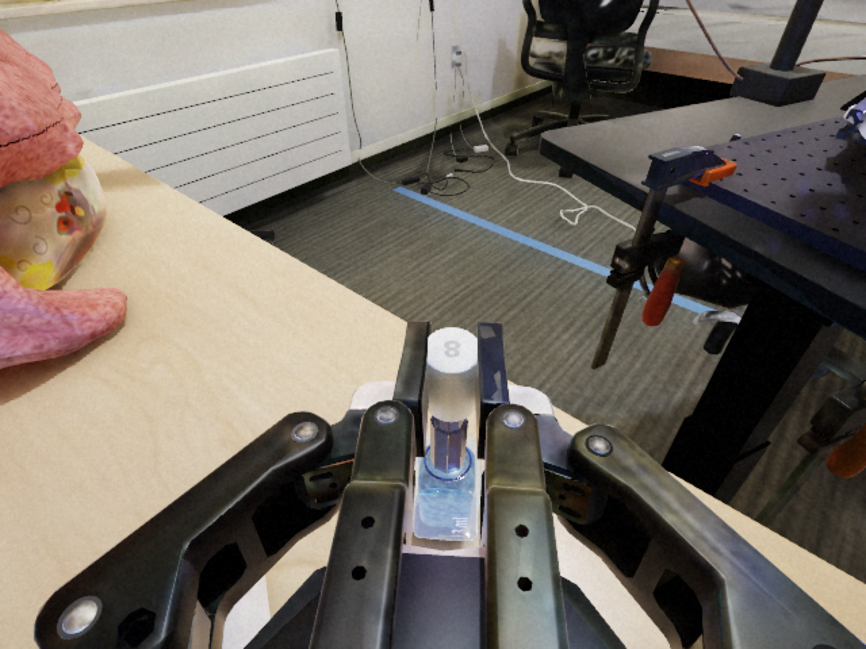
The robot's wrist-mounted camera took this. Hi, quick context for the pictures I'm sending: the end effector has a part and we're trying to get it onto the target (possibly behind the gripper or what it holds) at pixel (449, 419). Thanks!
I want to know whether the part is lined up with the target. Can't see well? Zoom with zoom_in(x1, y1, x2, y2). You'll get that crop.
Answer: zoom_in(340, 270, 540, 470)
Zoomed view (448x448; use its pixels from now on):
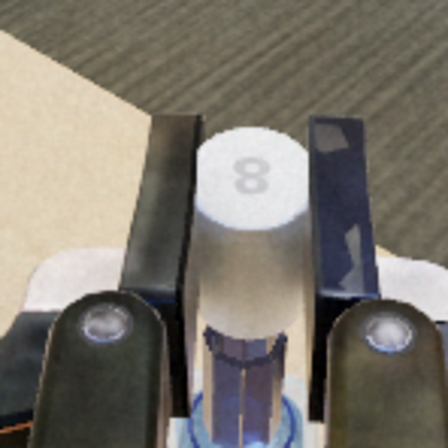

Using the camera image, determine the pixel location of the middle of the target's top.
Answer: (244, 334)

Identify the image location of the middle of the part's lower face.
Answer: (249, 287)

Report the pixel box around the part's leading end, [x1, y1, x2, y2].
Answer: [190, 237, 309, 340]

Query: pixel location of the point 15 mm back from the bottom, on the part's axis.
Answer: (251, 230)

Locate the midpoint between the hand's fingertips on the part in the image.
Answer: (255, 166)

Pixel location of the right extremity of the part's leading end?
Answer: (309, 289)

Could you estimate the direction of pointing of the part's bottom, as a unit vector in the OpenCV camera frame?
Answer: [0.02, 0.64, 0.77]

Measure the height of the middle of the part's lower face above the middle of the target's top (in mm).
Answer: 15.3

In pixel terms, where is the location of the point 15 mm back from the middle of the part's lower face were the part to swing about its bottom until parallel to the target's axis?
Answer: (252, 216)

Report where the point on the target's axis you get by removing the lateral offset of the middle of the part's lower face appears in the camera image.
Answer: (247, 270)

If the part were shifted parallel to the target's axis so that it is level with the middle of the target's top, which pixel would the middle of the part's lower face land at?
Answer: (246, 350)

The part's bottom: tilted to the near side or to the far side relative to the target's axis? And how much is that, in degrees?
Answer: 10° to the far side

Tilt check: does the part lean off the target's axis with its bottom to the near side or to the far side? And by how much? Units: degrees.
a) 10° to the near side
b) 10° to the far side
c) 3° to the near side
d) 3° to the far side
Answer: b

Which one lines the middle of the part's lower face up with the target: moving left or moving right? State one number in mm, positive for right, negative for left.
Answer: -0.4

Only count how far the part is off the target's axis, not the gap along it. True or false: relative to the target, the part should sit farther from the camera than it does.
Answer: True

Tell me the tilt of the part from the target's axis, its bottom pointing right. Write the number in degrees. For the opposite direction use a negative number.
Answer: 1
